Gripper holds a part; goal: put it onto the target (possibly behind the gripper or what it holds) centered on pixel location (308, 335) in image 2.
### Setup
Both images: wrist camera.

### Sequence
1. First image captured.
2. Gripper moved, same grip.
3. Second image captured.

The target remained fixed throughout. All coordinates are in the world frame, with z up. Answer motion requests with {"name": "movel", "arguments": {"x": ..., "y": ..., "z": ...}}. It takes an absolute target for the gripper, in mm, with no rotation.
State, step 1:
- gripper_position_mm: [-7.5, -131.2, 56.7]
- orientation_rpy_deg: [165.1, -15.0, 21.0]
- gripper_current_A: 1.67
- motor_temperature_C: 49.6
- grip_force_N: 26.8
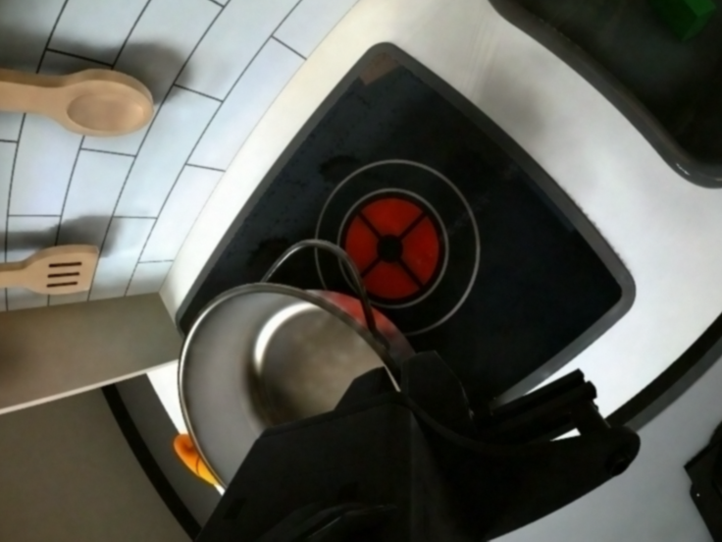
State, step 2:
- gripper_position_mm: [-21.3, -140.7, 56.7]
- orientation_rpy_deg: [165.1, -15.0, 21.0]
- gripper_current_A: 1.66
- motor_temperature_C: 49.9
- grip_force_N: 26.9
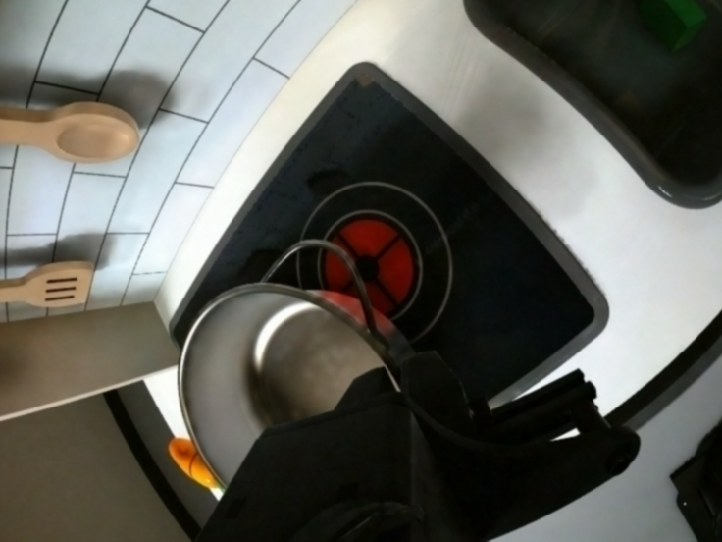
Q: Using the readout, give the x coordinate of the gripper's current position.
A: -21.3
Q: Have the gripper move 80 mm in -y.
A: {"name": "movel", "arguments": {"x": -21.3, "y": -220.7, "z": 56.7}}
